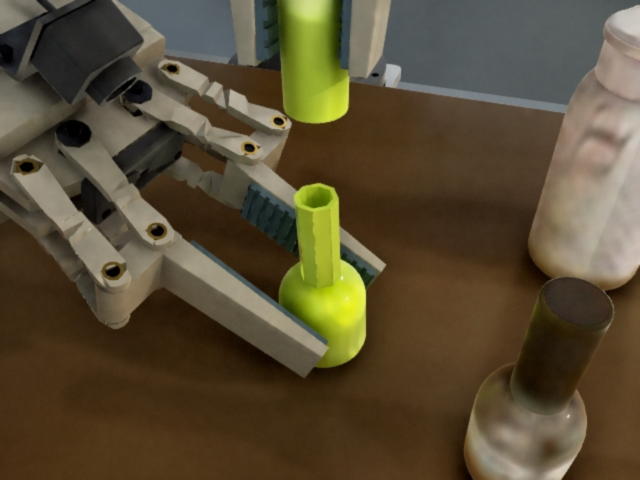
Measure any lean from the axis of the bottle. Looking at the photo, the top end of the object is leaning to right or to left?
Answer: right

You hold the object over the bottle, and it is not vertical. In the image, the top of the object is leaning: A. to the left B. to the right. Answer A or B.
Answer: B

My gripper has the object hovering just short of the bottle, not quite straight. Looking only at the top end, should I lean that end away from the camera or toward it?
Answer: Toward the camera.

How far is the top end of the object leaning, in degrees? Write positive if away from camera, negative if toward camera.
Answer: +3.8°

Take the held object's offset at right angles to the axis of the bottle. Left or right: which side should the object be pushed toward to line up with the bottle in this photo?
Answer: left

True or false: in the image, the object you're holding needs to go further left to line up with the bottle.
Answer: True

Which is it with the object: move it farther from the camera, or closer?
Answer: Move it closer to the camera, 3.9 mm.
